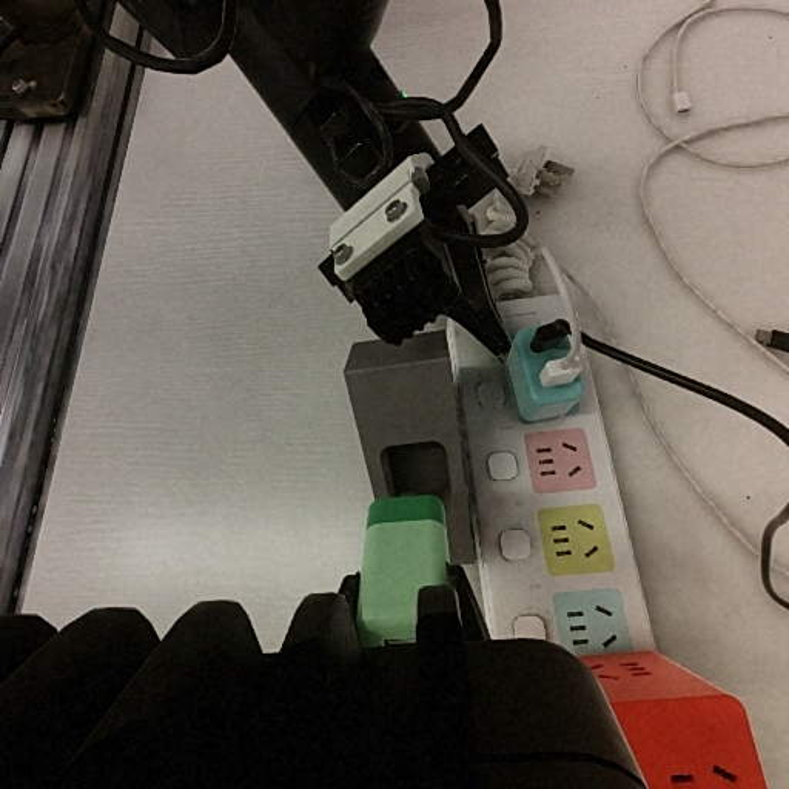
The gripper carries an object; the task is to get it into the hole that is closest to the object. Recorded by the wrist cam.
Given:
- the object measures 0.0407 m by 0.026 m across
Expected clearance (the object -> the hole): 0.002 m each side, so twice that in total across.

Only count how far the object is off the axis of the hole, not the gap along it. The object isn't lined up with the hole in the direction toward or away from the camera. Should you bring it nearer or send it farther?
Farther
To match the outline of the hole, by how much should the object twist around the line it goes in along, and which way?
Anticlockwise, 3°.
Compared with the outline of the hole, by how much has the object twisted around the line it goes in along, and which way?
Clockwise, 3°.
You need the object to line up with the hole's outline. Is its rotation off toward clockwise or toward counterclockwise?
It's off toward clockwise.
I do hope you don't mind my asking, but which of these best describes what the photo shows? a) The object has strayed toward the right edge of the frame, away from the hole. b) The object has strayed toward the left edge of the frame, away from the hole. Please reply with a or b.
b
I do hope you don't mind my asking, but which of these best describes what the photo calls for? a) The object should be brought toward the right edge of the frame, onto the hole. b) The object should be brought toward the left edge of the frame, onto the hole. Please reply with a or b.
a
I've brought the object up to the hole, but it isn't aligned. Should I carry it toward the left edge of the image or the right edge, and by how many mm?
The right edge, 3.3 mm
